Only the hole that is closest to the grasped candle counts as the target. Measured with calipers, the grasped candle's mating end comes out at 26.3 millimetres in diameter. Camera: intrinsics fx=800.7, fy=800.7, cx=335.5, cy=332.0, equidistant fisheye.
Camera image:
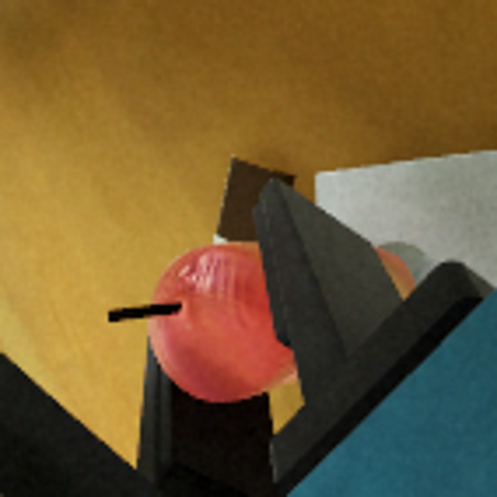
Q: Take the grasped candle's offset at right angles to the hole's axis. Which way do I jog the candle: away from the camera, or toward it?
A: toward
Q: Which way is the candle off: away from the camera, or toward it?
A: away
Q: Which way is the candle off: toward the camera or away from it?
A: Away from the camera, 6.2 mm.
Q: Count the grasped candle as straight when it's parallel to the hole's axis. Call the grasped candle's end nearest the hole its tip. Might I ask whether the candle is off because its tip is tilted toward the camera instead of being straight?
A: No
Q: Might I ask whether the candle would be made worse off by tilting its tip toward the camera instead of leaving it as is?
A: No
